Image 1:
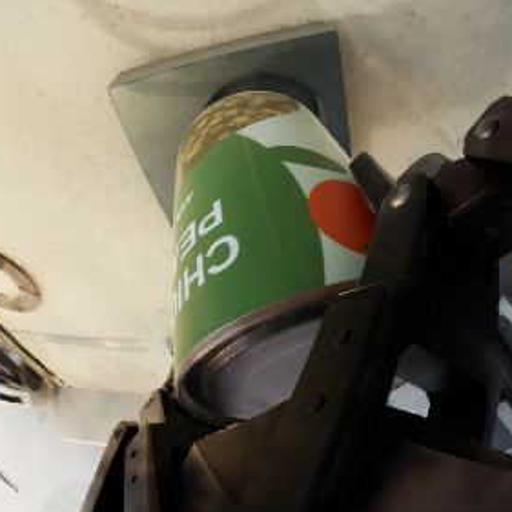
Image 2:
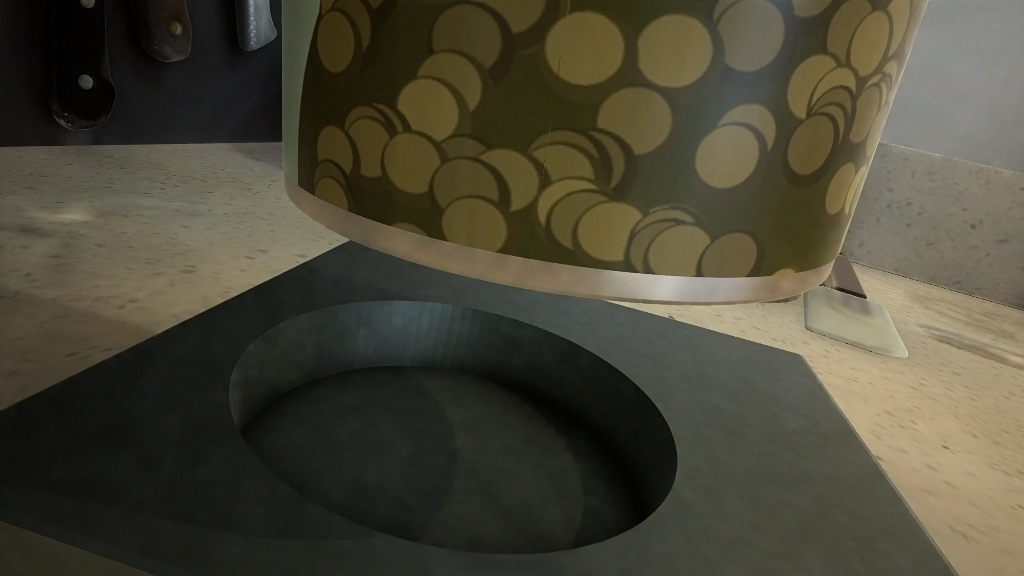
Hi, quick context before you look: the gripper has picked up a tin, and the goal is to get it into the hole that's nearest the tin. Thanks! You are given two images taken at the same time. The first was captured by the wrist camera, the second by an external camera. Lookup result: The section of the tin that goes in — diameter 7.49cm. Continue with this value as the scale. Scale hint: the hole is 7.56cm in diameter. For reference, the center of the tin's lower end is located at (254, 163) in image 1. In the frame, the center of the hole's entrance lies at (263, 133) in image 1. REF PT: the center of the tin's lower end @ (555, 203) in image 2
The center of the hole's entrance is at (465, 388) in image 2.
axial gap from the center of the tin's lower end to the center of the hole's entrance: 36.6 mm
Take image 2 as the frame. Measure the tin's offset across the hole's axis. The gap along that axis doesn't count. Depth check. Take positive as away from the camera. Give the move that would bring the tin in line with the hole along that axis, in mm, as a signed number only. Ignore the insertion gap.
+5.9
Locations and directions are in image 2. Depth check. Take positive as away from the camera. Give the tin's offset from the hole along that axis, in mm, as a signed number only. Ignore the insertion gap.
-5.9
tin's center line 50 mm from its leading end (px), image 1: (276, 229)
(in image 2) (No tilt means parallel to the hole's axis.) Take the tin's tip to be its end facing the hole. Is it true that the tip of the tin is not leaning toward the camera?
Yes
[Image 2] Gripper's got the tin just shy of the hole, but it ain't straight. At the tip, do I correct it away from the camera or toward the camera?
Toward
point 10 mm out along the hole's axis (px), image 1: (265, 141)
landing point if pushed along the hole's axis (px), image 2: (501, 414)
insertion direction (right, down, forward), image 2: [-0.22, 0.92, 0.32]
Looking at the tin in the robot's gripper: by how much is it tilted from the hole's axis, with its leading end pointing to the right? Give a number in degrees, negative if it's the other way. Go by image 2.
+5
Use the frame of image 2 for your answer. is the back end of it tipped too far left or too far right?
left
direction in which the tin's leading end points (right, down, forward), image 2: [-0.13, 0.92, 0.36]
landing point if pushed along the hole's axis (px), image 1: (248, 128)
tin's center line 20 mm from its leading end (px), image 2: (579, 59)
